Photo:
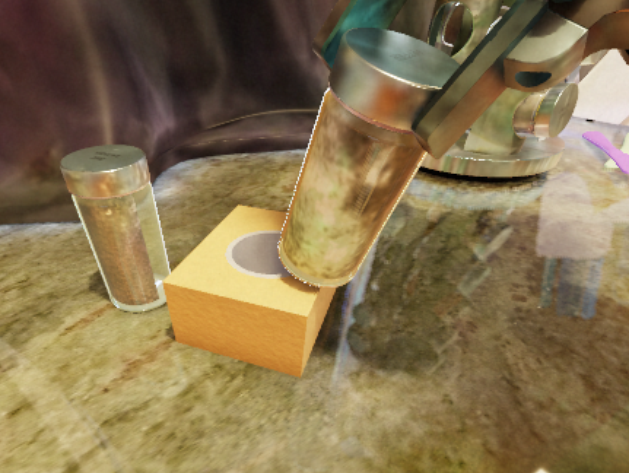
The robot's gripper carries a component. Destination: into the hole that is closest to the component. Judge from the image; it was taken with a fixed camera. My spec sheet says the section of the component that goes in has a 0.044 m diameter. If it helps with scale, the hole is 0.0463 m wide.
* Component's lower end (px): (316, 258)
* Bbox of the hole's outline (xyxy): [231, 233, 310, 274]
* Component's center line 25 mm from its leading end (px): (333, 221)
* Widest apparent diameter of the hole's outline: 79 px
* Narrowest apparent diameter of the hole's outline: 41 px
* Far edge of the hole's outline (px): (273, 232)
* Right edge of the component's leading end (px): (354, 267)
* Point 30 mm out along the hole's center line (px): (271, 201)
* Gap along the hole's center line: 6 mm
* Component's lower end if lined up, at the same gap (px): (271, 242)
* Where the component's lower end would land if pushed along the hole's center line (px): (315, 269)
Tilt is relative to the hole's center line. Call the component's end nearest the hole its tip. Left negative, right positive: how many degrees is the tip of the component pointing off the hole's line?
-13°
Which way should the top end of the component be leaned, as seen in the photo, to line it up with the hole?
Left
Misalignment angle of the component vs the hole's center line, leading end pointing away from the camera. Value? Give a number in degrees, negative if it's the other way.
11
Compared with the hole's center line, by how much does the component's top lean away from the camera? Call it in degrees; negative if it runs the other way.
-11
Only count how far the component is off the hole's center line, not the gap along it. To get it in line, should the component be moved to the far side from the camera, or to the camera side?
To the far side from the camera, 16 mm.
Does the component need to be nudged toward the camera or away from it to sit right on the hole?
Away from it
